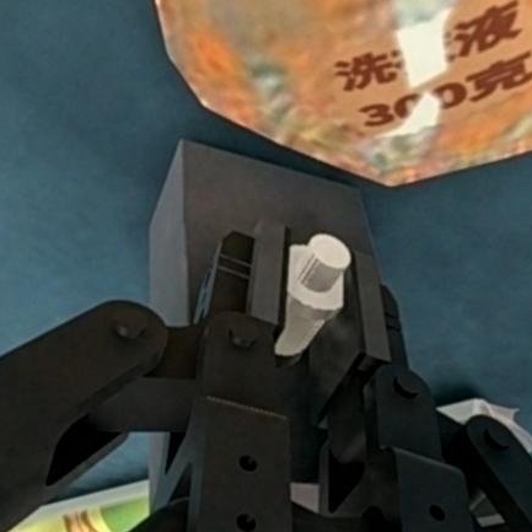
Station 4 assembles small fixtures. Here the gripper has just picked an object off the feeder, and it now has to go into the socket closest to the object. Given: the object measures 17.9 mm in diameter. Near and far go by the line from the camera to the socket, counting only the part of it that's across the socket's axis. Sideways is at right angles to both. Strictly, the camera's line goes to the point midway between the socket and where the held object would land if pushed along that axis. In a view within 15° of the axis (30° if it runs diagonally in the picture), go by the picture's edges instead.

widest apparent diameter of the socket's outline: 80 px
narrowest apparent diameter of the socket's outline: 57 px
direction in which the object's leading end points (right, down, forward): [-0.42, 0.56, 0.72]
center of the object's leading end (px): (278, 330)
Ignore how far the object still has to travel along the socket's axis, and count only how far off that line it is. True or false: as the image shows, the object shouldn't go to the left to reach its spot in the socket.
False
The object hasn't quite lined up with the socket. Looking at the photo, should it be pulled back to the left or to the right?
It should be pulled back to the left.
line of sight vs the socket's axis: 44°
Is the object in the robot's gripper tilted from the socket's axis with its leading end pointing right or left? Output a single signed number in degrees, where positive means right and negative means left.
0
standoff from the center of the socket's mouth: 3.2 mm
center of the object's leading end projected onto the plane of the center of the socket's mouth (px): (273, 338)
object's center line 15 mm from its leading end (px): (304, 290)
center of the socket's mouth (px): (266, 335)
